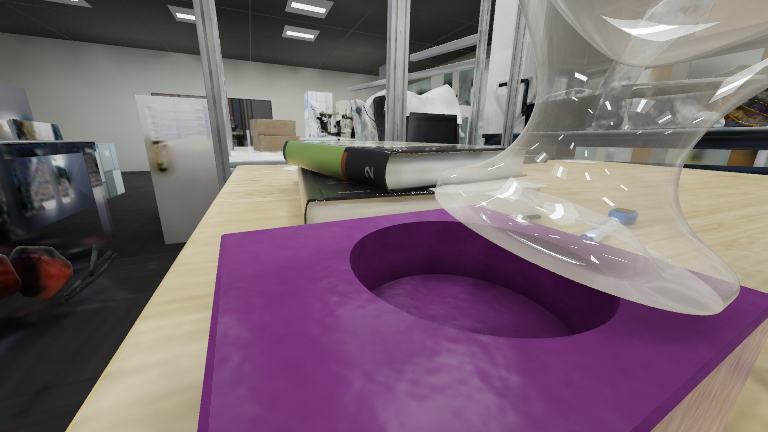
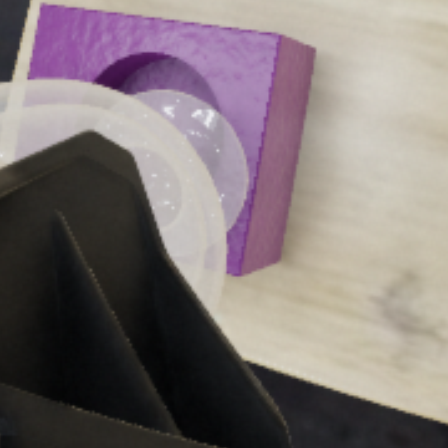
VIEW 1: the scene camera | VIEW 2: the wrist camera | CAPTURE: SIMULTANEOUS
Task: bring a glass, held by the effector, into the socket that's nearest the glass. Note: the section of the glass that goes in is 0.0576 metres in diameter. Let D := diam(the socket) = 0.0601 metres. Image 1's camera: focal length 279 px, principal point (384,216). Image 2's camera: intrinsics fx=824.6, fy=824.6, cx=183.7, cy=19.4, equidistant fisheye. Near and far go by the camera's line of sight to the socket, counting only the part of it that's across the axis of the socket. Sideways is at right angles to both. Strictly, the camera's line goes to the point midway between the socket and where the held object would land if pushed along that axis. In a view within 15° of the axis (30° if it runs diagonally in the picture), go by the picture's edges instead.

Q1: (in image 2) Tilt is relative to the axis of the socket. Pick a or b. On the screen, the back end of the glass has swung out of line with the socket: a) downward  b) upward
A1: a

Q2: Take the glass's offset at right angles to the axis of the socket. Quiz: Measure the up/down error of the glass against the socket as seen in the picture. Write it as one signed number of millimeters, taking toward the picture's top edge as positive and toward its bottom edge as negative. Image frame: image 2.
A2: -13.1 mm

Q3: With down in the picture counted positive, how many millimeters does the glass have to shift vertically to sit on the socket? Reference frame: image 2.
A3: -13.1 mm

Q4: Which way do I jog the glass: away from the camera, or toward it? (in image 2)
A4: away

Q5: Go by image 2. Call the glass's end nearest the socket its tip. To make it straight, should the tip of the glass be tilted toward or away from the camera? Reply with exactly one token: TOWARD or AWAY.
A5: TOWARD

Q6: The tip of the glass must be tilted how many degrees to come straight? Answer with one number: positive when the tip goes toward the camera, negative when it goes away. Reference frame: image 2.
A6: +7°
